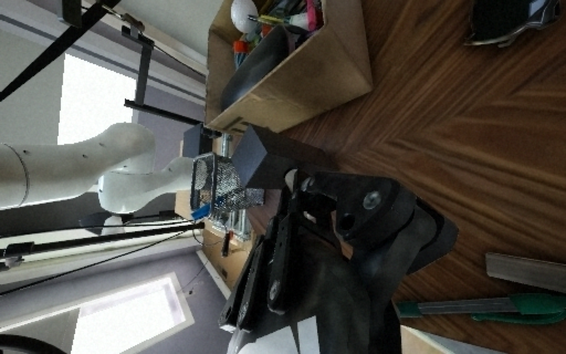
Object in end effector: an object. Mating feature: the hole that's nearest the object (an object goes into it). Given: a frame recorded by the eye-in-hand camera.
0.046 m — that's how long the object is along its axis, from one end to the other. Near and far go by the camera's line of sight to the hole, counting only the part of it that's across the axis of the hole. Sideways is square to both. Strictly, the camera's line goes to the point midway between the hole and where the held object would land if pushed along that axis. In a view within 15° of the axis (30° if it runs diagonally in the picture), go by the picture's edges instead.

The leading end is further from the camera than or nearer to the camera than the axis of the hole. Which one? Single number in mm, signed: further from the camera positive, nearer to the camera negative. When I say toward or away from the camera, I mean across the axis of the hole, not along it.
-0.8
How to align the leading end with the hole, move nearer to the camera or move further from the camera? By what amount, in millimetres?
0.8 mm further
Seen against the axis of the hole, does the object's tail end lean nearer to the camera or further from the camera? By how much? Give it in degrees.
5° nearer
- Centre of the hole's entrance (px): [291, 172]
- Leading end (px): [292, 175]
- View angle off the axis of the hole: 59°
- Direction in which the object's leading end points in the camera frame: [-0.39, -0.70, 0.60]
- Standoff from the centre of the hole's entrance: 3.2 mm
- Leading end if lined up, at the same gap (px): [292, 175]
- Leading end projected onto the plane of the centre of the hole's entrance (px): [290, 172]
